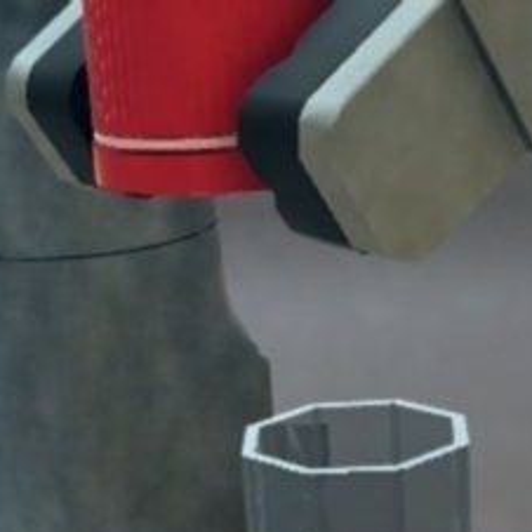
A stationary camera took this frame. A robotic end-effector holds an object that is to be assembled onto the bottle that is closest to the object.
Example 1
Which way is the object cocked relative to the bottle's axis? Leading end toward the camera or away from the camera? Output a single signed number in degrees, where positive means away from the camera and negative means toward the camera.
0

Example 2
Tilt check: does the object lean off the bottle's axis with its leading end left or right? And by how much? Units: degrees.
Right, 1 deg

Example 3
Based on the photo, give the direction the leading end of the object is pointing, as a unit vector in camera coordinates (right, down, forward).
[0.10, 0.92, 0.37]

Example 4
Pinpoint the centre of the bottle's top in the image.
(354, 434)

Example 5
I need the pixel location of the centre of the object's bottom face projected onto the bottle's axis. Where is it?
(341, 159)

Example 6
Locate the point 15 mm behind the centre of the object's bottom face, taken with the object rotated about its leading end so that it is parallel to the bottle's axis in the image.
(237, 19)

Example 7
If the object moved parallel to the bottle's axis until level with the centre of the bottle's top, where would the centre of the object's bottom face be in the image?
(266, 444)

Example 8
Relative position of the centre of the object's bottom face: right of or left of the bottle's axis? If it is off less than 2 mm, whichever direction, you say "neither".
Left

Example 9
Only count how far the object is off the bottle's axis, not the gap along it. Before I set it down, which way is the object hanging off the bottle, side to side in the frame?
Left

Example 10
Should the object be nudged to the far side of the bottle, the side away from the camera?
Yes

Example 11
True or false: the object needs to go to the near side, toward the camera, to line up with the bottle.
False

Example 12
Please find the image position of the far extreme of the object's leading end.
(250, 146)

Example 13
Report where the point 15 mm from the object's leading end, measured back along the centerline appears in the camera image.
(236, 19)

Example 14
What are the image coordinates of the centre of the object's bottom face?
(247, 169)

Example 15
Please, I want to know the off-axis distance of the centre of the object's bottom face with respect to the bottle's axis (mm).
10 mm
